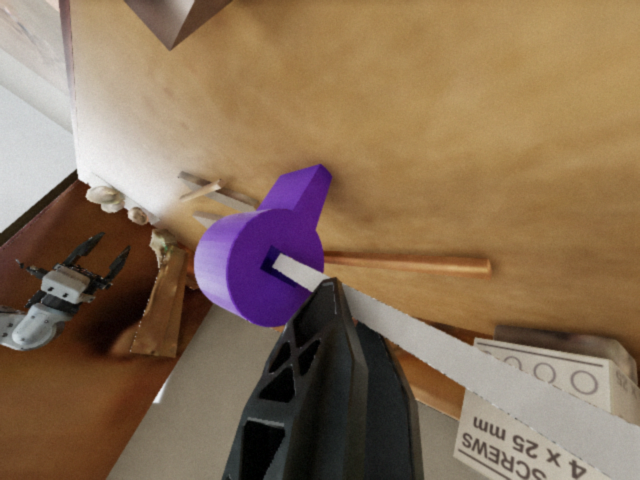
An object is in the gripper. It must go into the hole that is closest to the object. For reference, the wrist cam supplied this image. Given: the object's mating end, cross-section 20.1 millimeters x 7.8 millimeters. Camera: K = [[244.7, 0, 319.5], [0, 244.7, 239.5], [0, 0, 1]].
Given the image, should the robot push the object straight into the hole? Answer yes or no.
No. Swing the object's back end 10.7° toward the top of the picture and 6.2° further from the camera, pivoting on its leading end. Then slide it straight in.
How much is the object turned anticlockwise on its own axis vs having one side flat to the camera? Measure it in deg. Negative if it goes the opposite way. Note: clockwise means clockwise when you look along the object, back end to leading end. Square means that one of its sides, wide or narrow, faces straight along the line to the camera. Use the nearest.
-1.8
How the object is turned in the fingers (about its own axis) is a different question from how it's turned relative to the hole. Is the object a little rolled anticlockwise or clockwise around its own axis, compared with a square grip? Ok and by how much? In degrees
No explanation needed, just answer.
6.7° anticlockwise
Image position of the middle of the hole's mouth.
(283, 267)
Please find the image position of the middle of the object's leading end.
(290, 268)
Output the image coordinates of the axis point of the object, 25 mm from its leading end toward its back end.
(319, 284)
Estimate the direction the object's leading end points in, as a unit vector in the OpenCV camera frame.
[-0.58, -0.18, 0.79]
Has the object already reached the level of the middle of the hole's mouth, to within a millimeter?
No
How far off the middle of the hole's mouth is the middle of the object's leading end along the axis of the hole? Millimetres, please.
5 mm
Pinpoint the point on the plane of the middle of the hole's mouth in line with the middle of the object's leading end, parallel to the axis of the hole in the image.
(284, 267)
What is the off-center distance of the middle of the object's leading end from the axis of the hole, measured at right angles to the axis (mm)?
0
